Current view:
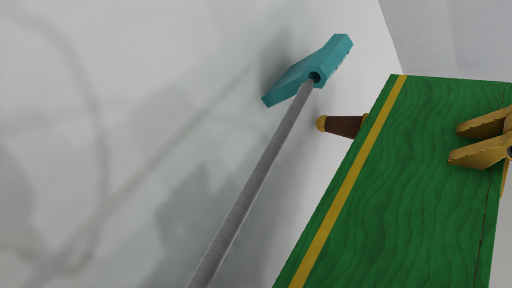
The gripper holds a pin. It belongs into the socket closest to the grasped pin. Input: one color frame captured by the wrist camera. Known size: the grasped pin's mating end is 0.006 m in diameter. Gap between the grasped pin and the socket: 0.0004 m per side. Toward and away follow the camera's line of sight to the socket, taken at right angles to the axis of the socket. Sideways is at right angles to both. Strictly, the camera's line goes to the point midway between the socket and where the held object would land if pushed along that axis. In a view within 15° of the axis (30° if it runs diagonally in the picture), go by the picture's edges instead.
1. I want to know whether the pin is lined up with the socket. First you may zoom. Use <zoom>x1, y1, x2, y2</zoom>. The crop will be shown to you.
<zoom>260, 20, 360, 120</zoom>
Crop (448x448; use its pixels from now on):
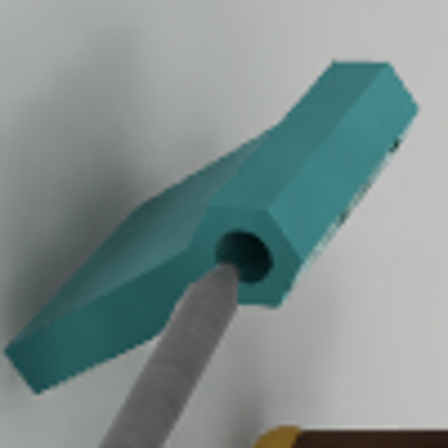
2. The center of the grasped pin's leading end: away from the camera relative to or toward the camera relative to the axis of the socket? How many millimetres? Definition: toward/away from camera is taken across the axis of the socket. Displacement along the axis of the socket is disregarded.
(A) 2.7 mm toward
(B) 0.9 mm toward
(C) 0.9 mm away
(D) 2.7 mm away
A
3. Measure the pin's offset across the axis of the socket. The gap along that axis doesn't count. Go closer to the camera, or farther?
Farther.
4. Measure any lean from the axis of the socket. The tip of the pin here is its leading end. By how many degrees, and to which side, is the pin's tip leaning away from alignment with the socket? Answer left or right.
6 degrees, left
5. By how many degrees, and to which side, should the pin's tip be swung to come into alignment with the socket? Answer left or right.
6 degrees, right
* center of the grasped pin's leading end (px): (228, 271)
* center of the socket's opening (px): (243, 257)
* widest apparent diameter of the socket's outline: 60 px
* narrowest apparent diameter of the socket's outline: 49 px
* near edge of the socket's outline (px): (259, 237)
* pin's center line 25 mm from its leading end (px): (156, 401)
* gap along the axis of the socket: 7.2 mm
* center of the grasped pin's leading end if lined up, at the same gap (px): (218, 288)
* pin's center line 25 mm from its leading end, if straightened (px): (131, 389)
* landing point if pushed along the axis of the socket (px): (253, 240)
